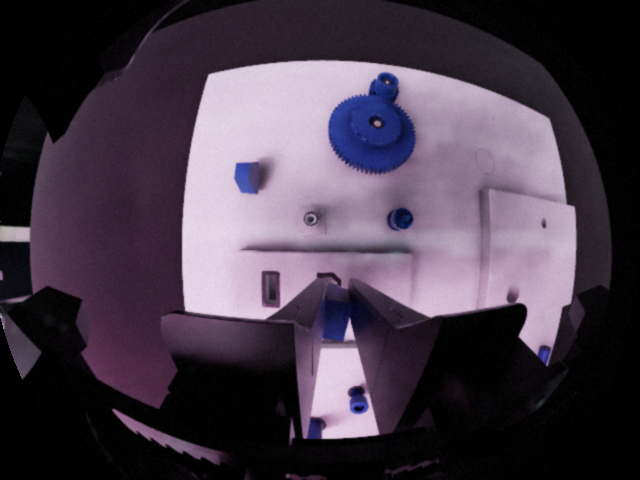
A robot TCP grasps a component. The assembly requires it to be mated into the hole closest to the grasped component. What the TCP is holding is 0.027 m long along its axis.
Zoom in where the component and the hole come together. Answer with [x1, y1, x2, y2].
[280, 230, 380, 330]
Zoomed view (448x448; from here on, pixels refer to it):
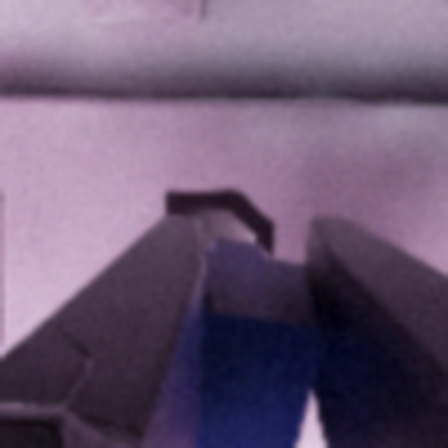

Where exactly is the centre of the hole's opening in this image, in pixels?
[218, 273]

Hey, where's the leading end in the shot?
[232, 302]

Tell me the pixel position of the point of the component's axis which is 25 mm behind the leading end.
[247, 402]

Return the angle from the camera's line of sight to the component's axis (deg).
25°

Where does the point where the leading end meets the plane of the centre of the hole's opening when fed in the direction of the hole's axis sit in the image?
[229, 274]

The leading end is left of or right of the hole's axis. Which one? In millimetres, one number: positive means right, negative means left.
2

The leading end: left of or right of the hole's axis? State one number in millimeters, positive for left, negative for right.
-2

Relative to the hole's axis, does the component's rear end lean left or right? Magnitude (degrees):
Right, 2°

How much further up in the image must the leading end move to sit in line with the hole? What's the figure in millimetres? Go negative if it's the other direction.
0

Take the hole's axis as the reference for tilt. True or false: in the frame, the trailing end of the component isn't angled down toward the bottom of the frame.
False
